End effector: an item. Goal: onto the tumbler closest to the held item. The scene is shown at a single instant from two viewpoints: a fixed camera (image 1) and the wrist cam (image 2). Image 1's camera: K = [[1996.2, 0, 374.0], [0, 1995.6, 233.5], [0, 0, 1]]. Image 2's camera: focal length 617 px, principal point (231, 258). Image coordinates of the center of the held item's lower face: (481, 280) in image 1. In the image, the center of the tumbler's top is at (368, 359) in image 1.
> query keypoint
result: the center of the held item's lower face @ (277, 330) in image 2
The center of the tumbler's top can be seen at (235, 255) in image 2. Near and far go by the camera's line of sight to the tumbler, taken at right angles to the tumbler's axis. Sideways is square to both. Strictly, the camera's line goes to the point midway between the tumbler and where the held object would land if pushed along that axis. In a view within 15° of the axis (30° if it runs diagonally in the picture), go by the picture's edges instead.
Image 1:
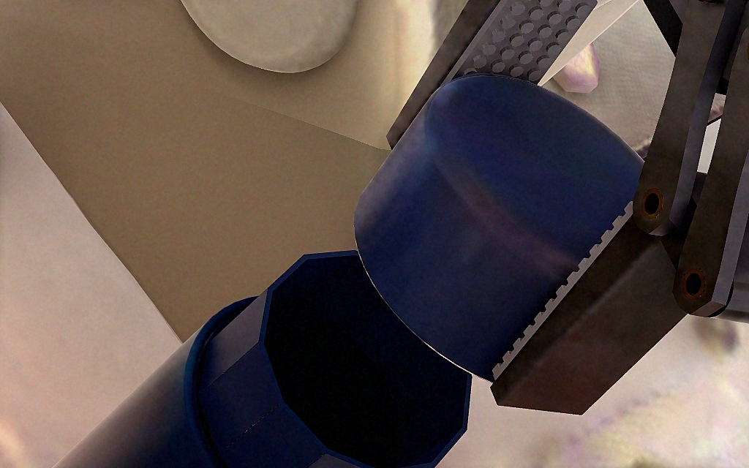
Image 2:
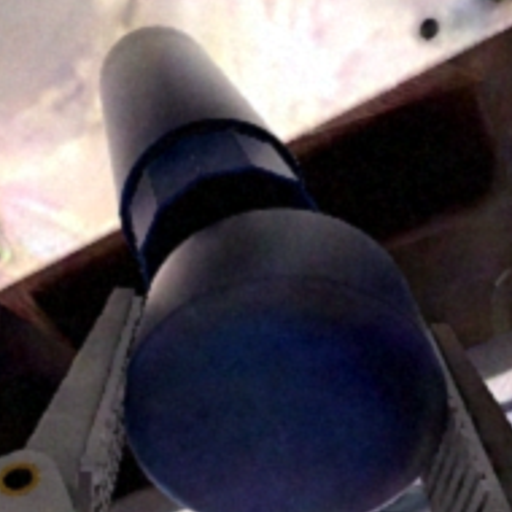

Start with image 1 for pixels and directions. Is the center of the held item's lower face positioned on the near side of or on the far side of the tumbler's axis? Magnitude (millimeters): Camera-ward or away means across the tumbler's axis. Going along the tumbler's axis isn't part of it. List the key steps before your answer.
Image 1: leading end at (481, 280), tumbler at (368, 359)
Image 2: leading end at (277, 330), tumbler at (235, 255)
Let g be the gap along the axis, d the offset away from image 1's camera, and s the offset downward in image 1
s ≈ 2.1 mm
In image 1 it looks 30.7 mm out along the axis: 0.66 g + 0.75 d = 30.7
In image 2 it looks 21.3 mm out along the axis: 0.55 g - 0.82 d - 0.12 s = 21.3
Solving: g = 43.3 mm, d = 2.8 mm
=> 2.8 mm to the far side
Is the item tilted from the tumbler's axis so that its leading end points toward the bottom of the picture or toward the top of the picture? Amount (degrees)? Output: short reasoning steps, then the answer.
Leading end at (481, 280)
30 mm back along its center line: (553, 188)
If it were straight, that would be at (559, 217)
The difference has a component of 26.4 px toward the top of the picture
At about 4.68 px/mm, that's 26.4 / 4.68 = 5.6 mm
Its rear end leans asin(5.6 / 30) = 11° that way, so its leading end points toward the bottom of the picture
=> 11° down
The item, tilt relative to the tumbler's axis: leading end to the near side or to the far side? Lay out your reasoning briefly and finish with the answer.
Leading end at (481, 280)
30 mm back along its center line: (553, 188)
If it were straight, that would be at (559, 217)
The difference has a component of 17.5 px to the far side
At about 3.11 px/mm, that's 17.5 / 3.11 = 5.6 mm
Its rear end leans asin(5.6 / 30) = 11° that way, so its leading end points to the near side
=> Near side
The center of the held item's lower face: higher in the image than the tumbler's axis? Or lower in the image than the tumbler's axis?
Lower
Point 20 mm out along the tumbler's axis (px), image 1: (413, 323)
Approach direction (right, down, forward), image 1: [-0.52, 0.46, 0.72]
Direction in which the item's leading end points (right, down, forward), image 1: [-0.49, 0.67, 0.56]
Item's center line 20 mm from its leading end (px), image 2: (280, 382)
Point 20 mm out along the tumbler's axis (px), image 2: (252, 291)
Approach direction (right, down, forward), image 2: [-0.23, -0.51, 0.83]
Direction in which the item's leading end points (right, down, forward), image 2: [0.03, -0.46, 0.89]
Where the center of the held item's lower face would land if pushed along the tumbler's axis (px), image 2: (237, 245)
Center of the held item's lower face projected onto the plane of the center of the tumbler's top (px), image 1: (381, 360)
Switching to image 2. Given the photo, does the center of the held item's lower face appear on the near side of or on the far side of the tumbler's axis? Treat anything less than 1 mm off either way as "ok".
Near side
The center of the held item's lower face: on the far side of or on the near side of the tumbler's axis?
Near side
